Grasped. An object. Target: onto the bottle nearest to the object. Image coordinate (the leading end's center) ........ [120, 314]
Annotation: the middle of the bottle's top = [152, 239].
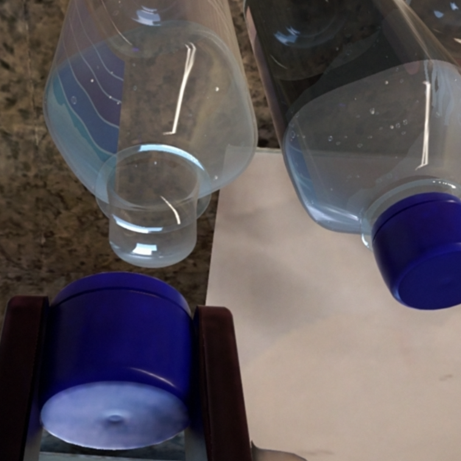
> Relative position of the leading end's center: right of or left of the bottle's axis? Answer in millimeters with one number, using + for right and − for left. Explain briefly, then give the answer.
Leading end at [120, 314], bottle at [152, 239]
Gap along the axis ≈ 30.8 mm
Pushed straight on, it lands at [126, 210]
Its miss has a component of 27.1 px left
Scale that way ≈ 3.97 px/mm
Offset = 27.1 / 3.97 = 6.8 mm
Final answer: -6.8
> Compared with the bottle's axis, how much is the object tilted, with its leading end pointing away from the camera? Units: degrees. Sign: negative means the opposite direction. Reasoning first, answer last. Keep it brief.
If it were straight, the object would be seen about 55° from end-on
It's seen about 54° from end-on
Its back end leans 55 - 54 = 1° towards the camera, so its leading end points away from the camera
Final answer: 1
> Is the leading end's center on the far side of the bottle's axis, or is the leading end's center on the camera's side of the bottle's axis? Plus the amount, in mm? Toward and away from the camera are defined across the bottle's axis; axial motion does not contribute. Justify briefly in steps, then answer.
Leading end at [120, 314], bottle at [152, 239]
Gap along the axis ≈ 30.8 mm
Pushed straight on, it lands at [126, 210]
Its miss has a component of 28.4 px towards the camera
Scale that way ≈ 2.8 px/mm
Offset = 28.4 / 2.8 = 10.1 mm
Final answer: 10.1 mm to the camera's side
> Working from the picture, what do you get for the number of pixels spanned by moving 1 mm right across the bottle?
3.9
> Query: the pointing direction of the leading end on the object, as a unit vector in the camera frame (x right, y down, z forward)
[-0.03, -0.68, 0.73]
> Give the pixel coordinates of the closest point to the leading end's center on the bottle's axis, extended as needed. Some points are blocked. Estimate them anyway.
[152, 343]
